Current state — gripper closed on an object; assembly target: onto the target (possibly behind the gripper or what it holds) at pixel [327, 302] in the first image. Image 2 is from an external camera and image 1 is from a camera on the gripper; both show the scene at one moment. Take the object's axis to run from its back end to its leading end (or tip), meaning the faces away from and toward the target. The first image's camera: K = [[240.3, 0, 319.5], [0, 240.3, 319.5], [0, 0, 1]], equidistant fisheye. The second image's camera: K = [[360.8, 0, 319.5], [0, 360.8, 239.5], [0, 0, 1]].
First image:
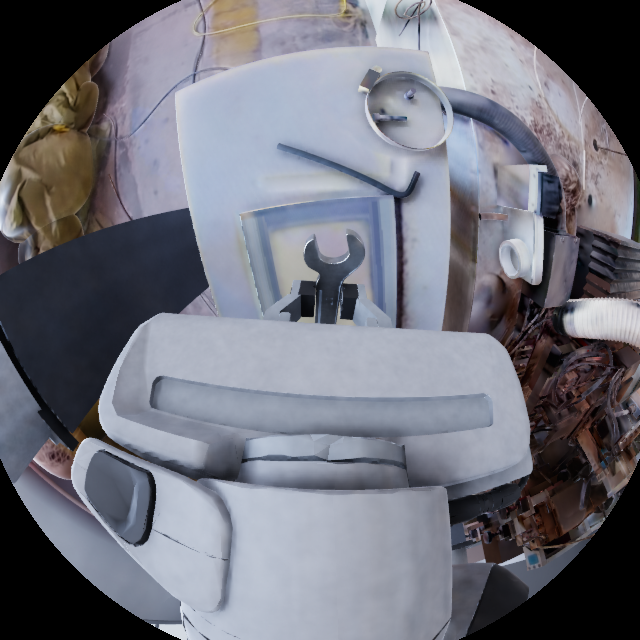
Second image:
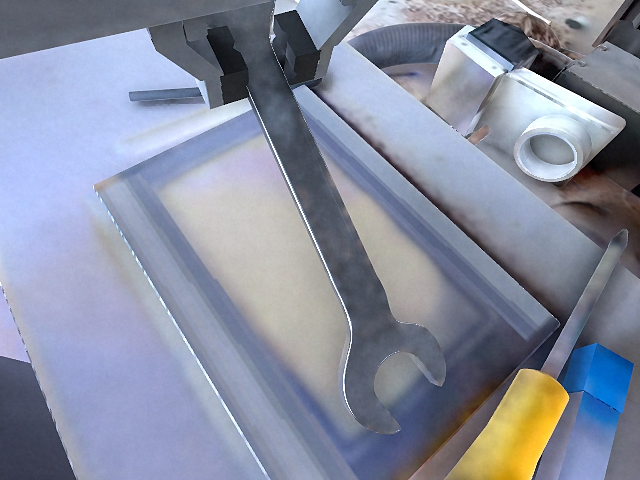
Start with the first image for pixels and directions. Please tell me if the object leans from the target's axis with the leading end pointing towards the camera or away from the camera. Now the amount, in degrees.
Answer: 21° towards
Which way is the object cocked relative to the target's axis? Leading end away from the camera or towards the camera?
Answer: towards
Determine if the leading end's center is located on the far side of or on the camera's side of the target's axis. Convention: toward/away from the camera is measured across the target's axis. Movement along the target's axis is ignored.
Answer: camera's side
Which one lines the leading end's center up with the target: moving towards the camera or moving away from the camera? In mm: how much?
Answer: 1.4 mm away
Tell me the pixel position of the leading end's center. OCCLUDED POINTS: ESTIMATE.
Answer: x=323, y=328
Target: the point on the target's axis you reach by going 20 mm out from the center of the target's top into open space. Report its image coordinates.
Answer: x=326, y=312
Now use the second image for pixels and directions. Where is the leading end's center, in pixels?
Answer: x=304, y=185
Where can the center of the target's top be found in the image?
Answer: x=309, y=248
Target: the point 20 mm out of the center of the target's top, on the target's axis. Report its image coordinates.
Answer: x=309, y=228
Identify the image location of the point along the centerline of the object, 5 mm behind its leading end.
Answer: x=307, y=180
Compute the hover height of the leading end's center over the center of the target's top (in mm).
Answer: 51.2
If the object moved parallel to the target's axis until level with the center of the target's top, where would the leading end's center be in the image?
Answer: x=305, y=247
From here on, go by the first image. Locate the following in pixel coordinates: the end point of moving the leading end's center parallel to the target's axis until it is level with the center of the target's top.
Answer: x=325, y=301
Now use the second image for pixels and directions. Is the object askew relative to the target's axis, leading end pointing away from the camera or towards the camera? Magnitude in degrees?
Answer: 18° away
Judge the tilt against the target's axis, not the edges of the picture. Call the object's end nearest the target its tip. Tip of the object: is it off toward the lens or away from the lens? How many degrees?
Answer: Away from the lens, 18°
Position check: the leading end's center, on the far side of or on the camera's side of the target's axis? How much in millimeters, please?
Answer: 0.6 mm to the far side
